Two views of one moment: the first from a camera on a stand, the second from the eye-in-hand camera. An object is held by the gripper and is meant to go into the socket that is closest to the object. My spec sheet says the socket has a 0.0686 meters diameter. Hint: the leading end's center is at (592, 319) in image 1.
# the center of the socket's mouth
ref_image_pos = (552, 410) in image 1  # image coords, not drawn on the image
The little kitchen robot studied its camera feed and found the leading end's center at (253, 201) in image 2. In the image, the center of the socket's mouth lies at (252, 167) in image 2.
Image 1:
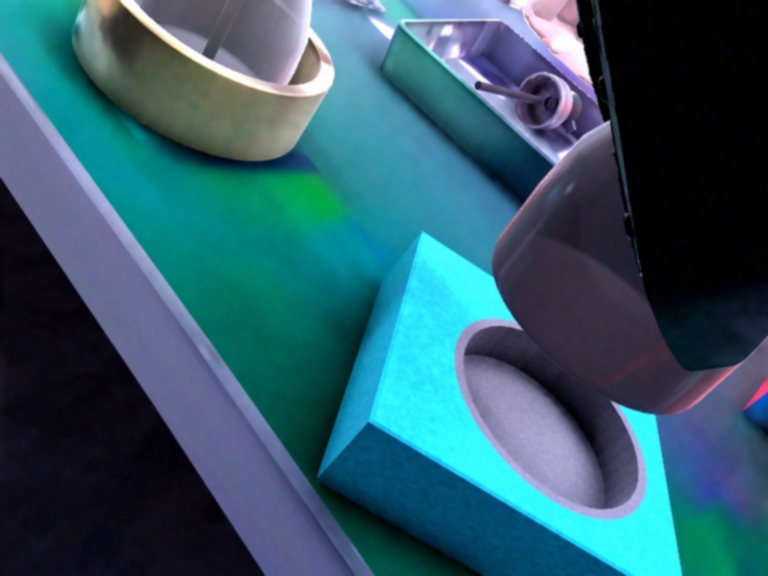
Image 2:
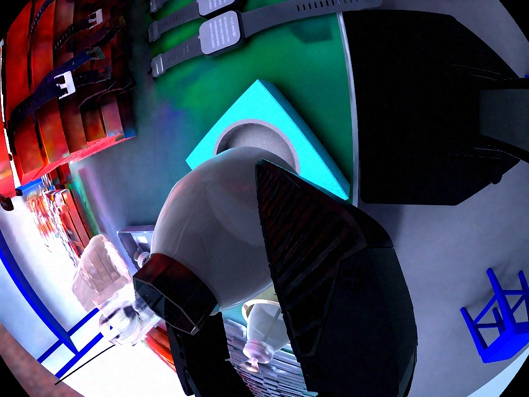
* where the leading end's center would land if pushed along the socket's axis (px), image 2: (277, 179)
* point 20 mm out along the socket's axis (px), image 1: (595, 372)
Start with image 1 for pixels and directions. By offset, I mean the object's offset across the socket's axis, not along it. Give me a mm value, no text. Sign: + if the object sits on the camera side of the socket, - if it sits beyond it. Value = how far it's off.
18.5
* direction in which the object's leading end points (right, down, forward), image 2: [0.35, -0.45, 0.82]
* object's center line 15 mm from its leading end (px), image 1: (627, 280)
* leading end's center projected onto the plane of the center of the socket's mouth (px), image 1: (503, 404)
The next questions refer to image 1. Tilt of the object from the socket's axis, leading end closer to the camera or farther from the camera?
farther
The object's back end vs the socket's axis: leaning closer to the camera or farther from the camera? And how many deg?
closer, 2°
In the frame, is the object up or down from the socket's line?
It's up from the line in the frame.
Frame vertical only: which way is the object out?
Toward the top
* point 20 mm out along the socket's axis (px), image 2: (239, 175)
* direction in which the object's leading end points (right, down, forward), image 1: [-0.46, 0.69, 0.55]
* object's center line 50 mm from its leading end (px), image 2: (206, 256)
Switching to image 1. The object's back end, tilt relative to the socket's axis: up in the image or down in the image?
up
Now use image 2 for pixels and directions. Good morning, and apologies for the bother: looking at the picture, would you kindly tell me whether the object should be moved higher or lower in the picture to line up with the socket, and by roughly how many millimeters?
Higher, by 6.6 mm
